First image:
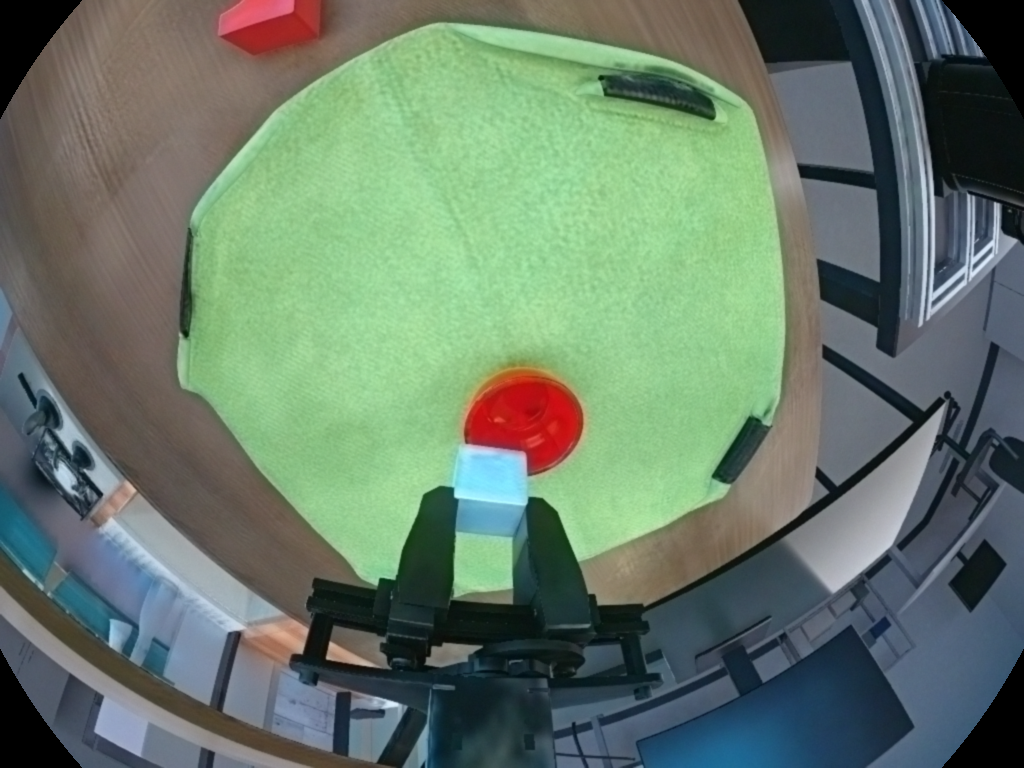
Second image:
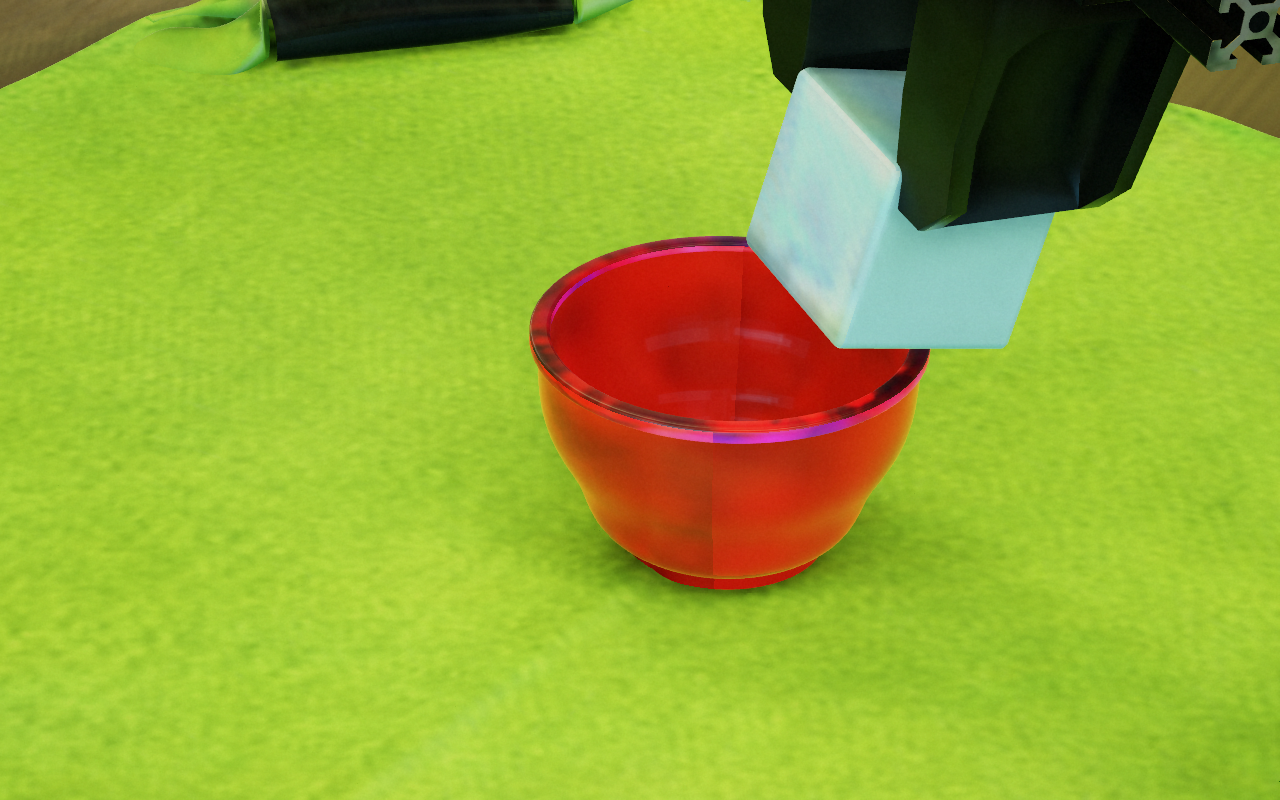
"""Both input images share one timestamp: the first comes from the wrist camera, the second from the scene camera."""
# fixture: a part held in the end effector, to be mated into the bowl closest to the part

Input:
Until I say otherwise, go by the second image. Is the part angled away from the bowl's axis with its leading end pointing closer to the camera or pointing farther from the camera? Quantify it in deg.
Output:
Closer, 1.8°
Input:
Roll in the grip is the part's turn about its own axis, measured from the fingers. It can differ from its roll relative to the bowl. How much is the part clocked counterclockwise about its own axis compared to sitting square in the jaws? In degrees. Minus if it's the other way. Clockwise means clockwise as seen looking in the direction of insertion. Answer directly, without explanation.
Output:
-0.9
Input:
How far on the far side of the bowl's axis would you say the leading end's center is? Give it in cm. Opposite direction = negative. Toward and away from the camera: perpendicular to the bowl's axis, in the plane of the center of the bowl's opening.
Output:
-0.66
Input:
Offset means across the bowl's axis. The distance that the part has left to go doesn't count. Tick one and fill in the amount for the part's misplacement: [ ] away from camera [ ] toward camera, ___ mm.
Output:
Toward camera, 6.6 mm
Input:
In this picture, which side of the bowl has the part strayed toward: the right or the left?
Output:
It has strayed toward the right.
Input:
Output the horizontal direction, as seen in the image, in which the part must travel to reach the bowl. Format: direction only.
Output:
left
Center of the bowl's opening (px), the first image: (525, 431)
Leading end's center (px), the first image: (487, 466)
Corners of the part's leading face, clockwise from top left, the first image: (459, 441), (526, 450), (512, 487), (452, 479)
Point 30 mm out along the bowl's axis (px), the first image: (541, 483)
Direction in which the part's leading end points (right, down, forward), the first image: [-0.01, -0.64, 0.77]
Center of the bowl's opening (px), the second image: (729, 328)
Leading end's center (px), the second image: (873, 297)
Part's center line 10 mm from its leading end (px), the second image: (899, 222)
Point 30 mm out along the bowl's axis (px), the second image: (738, 98)
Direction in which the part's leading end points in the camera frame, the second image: [-0.26, 0.84, 0.47]
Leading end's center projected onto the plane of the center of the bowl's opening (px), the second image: (869, 362)
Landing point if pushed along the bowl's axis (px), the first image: (485, 452)
